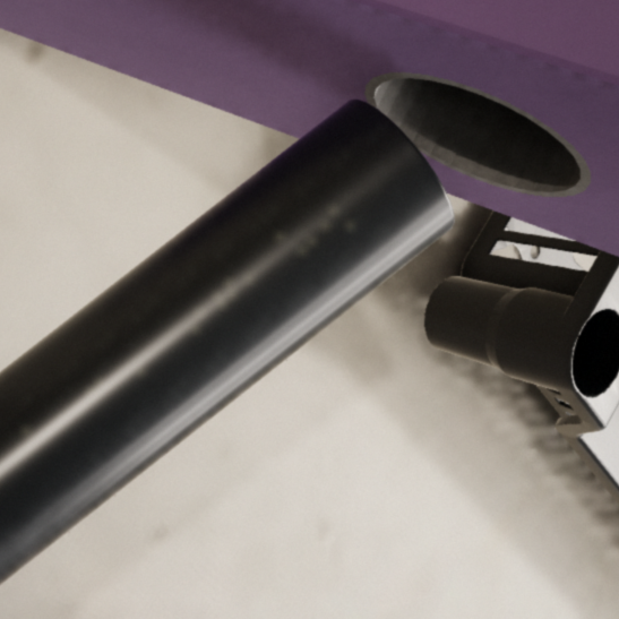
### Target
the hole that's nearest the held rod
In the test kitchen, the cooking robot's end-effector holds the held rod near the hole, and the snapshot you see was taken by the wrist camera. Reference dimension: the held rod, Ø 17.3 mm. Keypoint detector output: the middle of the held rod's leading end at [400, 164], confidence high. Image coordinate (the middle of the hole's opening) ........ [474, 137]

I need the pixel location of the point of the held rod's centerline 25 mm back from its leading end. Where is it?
[216, 308]

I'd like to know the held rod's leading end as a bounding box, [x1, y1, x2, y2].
[347, 98, 455, 229]

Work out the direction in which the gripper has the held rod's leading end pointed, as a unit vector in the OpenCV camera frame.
[0.79, -0.61, 0.07]

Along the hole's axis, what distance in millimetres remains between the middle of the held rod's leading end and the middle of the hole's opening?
6.4 mm

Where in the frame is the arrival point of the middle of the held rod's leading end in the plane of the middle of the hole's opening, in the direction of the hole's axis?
[426, 112]

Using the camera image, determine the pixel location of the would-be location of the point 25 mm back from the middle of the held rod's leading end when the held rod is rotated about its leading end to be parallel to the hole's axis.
[296, 372]

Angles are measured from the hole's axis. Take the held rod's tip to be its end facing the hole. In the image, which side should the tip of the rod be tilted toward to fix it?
Left

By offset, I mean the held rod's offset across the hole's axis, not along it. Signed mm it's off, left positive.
5.8 mm

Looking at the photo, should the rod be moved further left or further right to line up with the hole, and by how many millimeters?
Further right, 5.8 mm

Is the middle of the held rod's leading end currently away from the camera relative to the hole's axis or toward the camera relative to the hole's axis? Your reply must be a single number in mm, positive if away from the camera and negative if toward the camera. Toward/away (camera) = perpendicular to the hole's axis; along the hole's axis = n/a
-0.7
